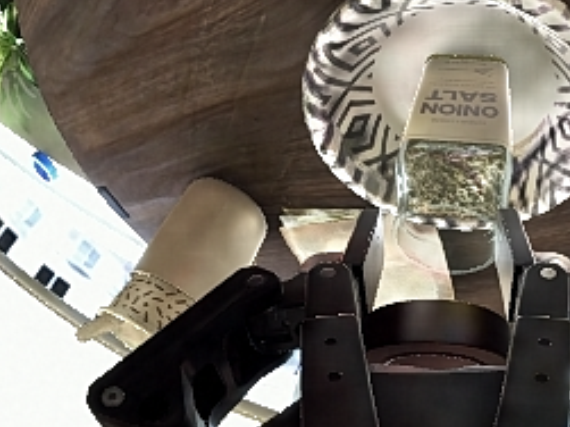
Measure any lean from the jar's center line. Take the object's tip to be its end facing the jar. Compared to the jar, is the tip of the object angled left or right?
Left.

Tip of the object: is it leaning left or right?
Left.

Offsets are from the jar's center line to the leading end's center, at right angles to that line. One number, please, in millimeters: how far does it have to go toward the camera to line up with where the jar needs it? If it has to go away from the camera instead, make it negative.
+3 mm
